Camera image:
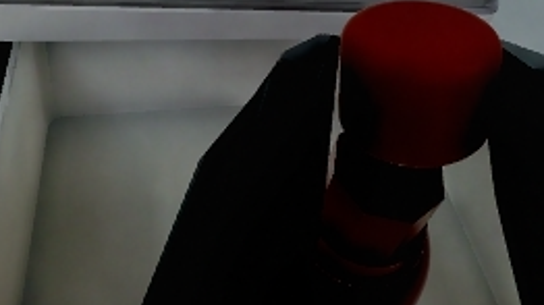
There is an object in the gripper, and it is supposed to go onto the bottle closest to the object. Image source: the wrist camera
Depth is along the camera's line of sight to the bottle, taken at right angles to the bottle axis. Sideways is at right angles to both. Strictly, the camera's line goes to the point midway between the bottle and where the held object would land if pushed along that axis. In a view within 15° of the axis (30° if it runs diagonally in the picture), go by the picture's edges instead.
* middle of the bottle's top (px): (390, 165)
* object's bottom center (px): (413, 116)
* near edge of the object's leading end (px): (383, 161)
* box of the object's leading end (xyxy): [338, 76, 488, 168]
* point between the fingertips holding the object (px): (414, 46)
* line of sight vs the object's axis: 54°
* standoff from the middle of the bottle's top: 9.7 mm
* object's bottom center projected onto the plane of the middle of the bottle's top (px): (397, 143)
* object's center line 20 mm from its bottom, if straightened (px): (451, 47)
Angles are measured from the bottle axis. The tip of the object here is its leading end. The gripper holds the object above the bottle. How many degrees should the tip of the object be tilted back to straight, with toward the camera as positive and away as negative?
-7°
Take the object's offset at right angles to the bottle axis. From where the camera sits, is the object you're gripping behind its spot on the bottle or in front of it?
Behind
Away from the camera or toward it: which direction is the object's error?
Away from the camera.
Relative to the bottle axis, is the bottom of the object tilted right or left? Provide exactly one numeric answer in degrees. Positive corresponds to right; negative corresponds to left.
19
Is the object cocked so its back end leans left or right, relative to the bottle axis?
left
